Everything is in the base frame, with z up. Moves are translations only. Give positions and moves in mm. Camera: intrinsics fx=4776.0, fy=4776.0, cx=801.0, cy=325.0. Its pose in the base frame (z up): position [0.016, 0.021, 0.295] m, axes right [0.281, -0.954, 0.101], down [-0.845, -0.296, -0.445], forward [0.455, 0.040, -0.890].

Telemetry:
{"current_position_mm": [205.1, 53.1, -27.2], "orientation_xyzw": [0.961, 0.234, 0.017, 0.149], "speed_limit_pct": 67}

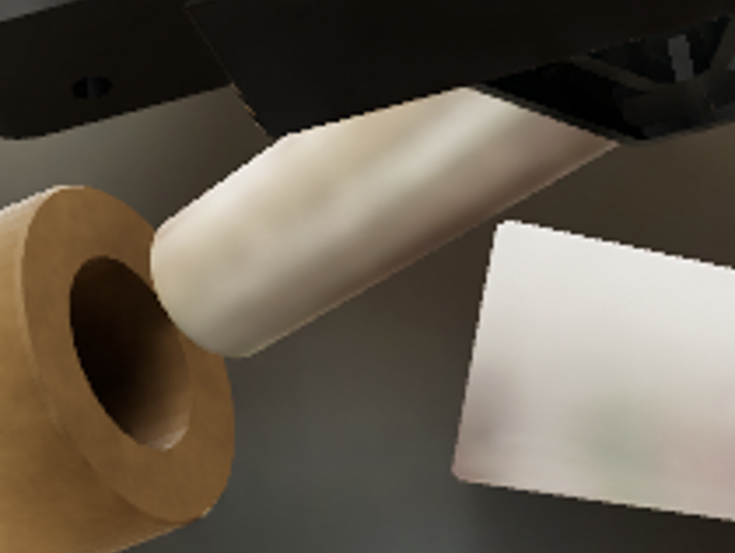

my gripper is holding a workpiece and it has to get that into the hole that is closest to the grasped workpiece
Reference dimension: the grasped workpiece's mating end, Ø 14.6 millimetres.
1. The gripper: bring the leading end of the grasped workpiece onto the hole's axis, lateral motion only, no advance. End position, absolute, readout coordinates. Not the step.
[201.2, 52.4, -25.7]
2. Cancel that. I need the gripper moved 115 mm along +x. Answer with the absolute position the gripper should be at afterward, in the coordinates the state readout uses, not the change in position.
[320.1, 53.1, -27.2]
